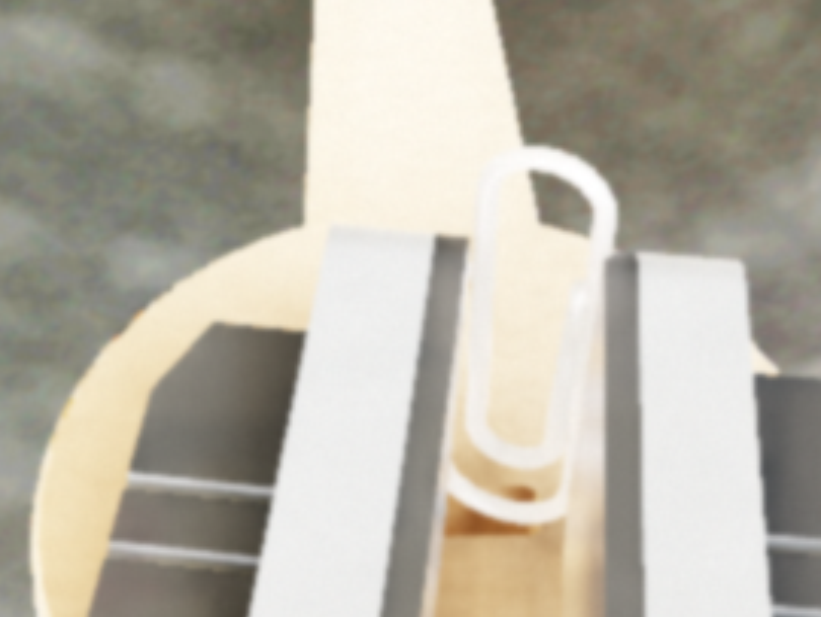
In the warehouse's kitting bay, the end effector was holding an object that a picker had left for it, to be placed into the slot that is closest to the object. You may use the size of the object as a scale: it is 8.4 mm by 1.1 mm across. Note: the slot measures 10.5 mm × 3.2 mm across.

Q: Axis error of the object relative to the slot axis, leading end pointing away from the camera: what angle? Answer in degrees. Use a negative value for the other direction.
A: 0.5
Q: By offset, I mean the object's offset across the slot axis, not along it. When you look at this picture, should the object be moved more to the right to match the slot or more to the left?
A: left
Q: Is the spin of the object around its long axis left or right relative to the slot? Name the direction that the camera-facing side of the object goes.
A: Left
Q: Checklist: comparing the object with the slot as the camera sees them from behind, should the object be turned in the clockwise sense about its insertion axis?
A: No
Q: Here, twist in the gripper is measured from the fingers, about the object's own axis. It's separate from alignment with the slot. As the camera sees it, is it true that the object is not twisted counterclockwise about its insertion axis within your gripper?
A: Yes
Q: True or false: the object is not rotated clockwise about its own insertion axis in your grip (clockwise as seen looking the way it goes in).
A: False
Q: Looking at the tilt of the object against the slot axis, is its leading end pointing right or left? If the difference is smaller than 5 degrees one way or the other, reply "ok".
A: ok
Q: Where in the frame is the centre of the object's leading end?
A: [499, 514]
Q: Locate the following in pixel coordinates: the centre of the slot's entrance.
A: [447, 511]
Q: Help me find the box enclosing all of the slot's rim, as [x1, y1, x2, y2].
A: [351, 485, 543, 538]
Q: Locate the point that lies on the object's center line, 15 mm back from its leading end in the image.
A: [519, 343]
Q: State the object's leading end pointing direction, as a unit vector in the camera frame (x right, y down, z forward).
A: [-0.06, 0.71, 0.70]
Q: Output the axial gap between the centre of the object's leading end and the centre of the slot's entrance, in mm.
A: 0.8
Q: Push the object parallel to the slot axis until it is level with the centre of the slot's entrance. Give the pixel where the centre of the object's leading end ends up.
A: [498, 523]
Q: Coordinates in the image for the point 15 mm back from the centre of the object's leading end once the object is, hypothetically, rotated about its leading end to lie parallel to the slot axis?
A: [525, 341]
